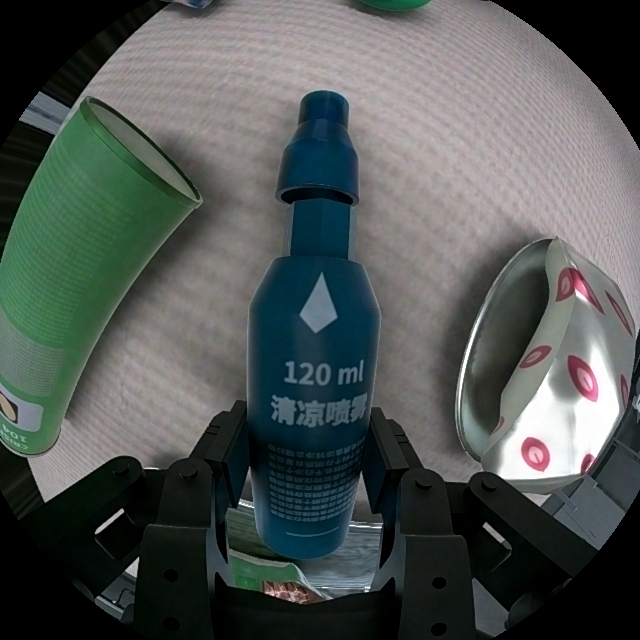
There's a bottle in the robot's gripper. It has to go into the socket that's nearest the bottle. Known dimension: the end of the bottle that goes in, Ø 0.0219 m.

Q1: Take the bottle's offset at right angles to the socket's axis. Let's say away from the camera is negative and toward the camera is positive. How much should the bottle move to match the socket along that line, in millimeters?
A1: -2.5 mm
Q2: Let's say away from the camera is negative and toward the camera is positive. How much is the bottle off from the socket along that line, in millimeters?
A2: +2.5 mm
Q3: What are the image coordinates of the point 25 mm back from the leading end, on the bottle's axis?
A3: [316, 286]
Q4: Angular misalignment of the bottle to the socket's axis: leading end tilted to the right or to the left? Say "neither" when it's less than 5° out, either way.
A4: neither
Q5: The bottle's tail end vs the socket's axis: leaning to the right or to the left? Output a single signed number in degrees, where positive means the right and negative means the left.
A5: 0.0
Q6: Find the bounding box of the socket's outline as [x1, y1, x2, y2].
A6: [281, 187, 353, 209]
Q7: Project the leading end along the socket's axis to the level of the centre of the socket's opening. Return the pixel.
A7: [322, 197]
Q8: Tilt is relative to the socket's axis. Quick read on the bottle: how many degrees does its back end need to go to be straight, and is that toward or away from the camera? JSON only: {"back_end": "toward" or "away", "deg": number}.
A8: {"back_end": "away", "deg": 5.8}
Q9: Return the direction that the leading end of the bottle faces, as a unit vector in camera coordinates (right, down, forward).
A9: [0.07, -0.99, -0.08]
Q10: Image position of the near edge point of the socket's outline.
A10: [317, 187]
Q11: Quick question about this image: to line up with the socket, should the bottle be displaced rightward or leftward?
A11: It should be displaced leftward.
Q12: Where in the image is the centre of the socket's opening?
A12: [316, 199]
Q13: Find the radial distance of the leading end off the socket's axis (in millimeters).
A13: 3.1 mm
